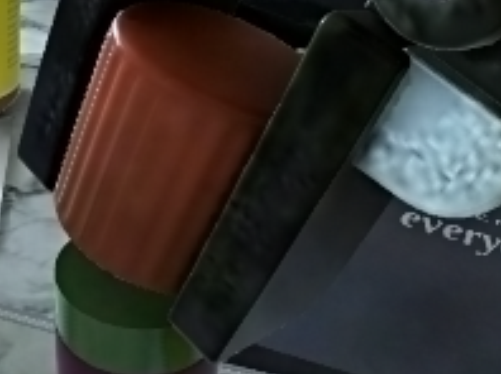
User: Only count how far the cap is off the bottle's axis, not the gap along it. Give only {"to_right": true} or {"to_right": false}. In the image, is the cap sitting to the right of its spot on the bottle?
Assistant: {"to_right": true}
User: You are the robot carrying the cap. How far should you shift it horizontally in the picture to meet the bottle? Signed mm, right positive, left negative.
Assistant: -1 mm
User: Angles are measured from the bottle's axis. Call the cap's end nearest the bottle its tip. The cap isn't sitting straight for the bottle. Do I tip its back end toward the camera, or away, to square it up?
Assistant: Away
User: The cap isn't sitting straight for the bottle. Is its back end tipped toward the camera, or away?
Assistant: Toward
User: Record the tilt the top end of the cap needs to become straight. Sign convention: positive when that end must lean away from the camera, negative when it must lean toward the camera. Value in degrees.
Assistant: 3°
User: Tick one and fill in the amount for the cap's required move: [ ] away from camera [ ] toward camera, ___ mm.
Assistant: Toward camera, 1 mm
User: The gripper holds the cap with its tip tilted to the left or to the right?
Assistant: The tip is tilted to the left.
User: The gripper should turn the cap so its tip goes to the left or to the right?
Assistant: So the tip goes to the right.
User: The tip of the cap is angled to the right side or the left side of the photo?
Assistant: It is angled to the left side.
